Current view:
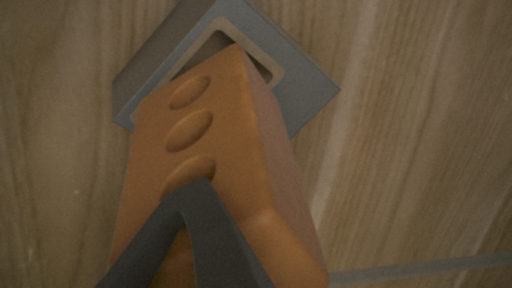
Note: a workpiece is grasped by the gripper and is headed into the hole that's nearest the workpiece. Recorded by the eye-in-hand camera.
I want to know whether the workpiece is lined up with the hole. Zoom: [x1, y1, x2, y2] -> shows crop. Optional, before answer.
[120, 0, 400, 280]
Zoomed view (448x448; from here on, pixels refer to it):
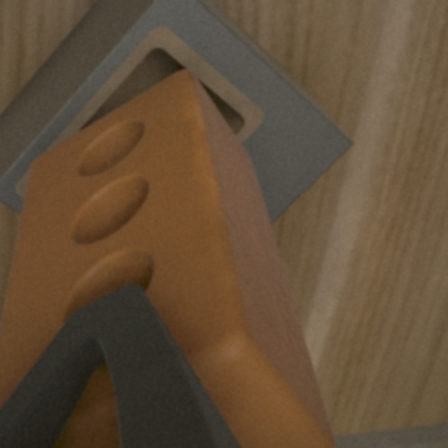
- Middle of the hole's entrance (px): [141, 152]
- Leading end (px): [142, 160]
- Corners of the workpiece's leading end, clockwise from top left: [30, 159], [185, 63], [250, 160], [105, 243]
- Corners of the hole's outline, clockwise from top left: [156, 43], [248, 121], [128, 245], [31, 184]
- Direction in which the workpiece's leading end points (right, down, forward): [-0.11, -0.57, 0.81]
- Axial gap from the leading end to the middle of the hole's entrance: 5.5 mm
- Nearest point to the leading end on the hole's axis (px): [144, 161]
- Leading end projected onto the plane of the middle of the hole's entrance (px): [139, 151]
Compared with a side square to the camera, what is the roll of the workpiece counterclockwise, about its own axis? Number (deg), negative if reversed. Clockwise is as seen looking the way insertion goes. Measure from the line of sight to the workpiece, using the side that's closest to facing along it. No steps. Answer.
31
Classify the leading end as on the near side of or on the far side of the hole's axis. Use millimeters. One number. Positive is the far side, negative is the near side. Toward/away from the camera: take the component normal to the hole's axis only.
-0.6
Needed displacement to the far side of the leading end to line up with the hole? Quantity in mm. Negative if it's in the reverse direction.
0.6
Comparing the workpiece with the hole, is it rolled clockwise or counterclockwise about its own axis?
Clockwise
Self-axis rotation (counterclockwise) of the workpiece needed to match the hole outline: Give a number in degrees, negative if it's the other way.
14
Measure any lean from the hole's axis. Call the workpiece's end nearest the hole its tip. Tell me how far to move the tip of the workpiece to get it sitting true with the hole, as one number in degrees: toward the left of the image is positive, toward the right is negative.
8°
